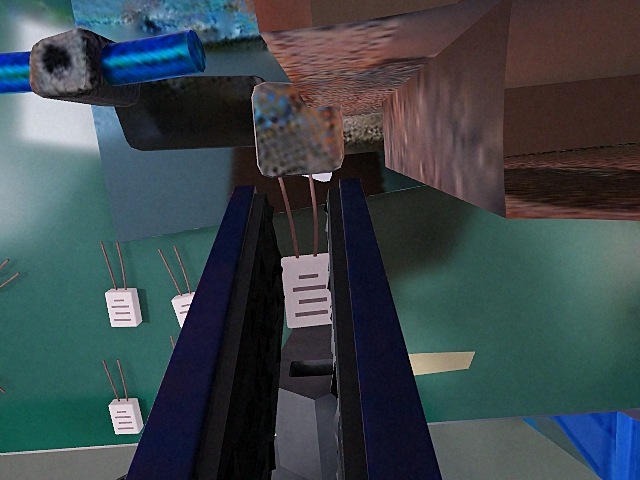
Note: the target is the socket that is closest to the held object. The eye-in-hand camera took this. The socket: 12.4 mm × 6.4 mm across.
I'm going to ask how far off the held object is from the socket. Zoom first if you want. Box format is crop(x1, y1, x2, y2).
crop(180, 160, 460, 440)
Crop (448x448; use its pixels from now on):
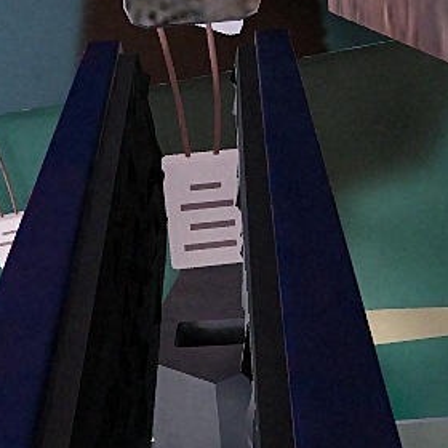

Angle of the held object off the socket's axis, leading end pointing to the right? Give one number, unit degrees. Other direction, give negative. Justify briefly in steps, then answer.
Leading end at [211, 259]
30 mm back along its center line: [192, 36]
If it were straight, that would be at [190, 36]
The difference has a component of 1.8 px to the right
At about 8.19 px/mm, that's 1.8 / 8.19 = 0.2 mm
Its back end leans asin(0.2 / 30) = 0° that way
Final answer: 0

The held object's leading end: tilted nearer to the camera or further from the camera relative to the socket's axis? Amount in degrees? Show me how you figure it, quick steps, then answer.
Leading end at [211, 259]
30 mm back along its center line: [192, 36]
If it were straight, that would be at [190, 36]
The difference has a component of 0.1 px nearer to the camera
At about 0.84 px/mm, that's 0.1 / 0.84 = 0.1 mm
Its back end leans asin(0.1 / 30) = 0° that way
Final answer: 0 degrees

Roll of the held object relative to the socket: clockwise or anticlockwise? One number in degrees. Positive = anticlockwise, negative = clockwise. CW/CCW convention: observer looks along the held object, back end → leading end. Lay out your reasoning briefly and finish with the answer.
Across its leading end, its midline runs from [171, 263] to [250, 254]
Matched to the socket, that would run from [172, 261] to [250, 257]
So it's rolled about 7° anticlockwise
Final answer: 7

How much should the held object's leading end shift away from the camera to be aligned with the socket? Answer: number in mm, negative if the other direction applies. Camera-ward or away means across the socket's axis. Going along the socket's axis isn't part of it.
2.1

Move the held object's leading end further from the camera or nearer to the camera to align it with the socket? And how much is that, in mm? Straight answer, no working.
Further, 2.1 mm
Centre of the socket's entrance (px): [218, 332]
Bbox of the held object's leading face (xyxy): [171, 247, 252, 271]
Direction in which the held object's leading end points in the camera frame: [0.07, 0.96, 0.26]
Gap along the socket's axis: 12.5 mm
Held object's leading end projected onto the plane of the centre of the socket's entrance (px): [218, 340]
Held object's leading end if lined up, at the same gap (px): [211, 252]
